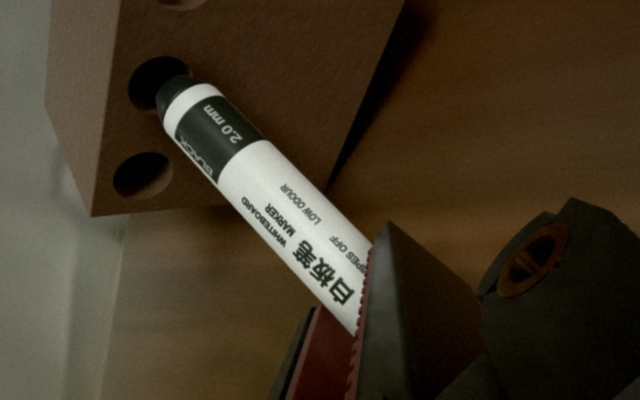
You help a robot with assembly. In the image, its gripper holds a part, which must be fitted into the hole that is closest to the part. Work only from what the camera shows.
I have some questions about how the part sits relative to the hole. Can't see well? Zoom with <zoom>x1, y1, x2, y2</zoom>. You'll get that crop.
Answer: <zoom>80, 0, 330, 250</zoom>
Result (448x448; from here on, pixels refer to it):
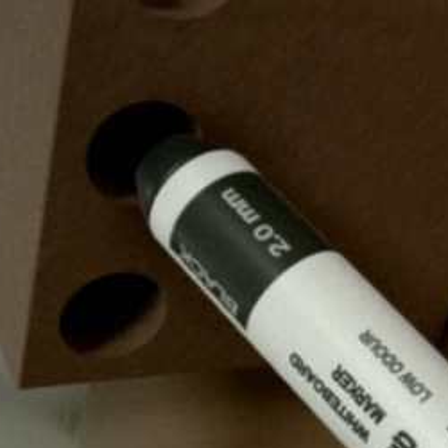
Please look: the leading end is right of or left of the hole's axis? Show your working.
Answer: Leading end at (166, 163), hole at (146, 155)
Gap along the axis ≈ 3.9 mm
Pushed straight in, it lands at (157, 149)
Its miss has a component of 12.7 px right
Scale that way ≈ 6.97 px/mm
Offset = 12.7 / 6.97 = 1.8 mm
=> Right
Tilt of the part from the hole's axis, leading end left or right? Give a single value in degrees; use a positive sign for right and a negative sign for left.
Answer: -8
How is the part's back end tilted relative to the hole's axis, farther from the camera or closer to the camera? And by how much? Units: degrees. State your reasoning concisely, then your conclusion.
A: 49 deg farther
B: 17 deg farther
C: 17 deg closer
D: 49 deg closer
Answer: If it were straight, the part would be seen about 37° from end-on
It's seen about 54° from end-on
Its back end leans 54 - 37 = 17° farther from the camera, so its leading end points closer to the camera
=> B
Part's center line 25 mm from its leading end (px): (275, 276)
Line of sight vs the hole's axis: 36 deg
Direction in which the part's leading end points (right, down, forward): [-0.67, -0.67, 0.32]
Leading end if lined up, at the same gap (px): (155, 169)
